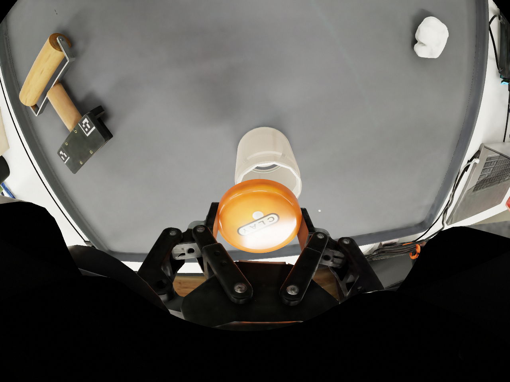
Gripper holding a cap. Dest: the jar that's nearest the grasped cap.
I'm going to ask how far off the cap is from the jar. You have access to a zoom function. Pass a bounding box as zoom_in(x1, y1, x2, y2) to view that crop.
zoom_in(190, 140, 330, 280)
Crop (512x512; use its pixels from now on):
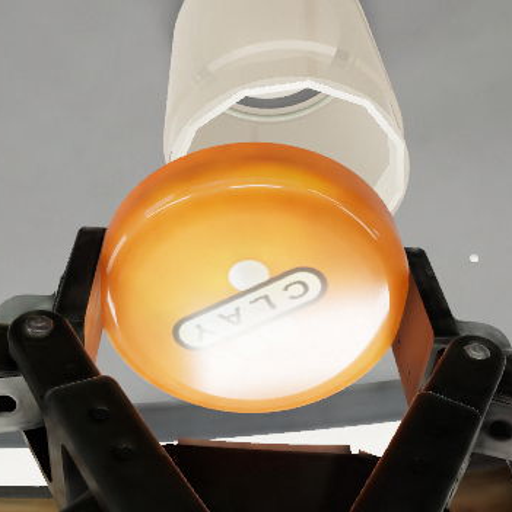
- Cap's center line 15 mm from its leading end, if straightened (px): (254, 320)
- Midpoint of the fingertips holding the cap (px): (252, 252)

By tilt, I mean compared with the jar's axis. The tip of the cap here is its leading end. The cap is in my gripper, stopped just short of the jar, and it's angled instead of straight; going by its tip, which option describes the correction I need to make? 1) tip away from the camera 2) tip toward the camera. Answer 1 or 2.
2
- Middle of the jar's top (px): (289, 183)
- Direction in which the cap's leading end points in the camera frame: [-0.01, -0.51, 0.86]
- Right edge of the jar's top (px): (406, 172)
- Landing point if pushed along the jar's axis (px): (247, 185)
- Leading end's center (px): (252, 274)
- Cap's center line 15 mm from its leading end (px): (253, 314)
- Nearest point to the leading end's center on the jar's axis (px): (300, 271)
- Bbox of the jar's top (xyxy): [171, 82, 404, 267]
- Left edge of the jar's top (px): (172, 193)
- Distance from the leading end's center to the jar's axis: 12 mm
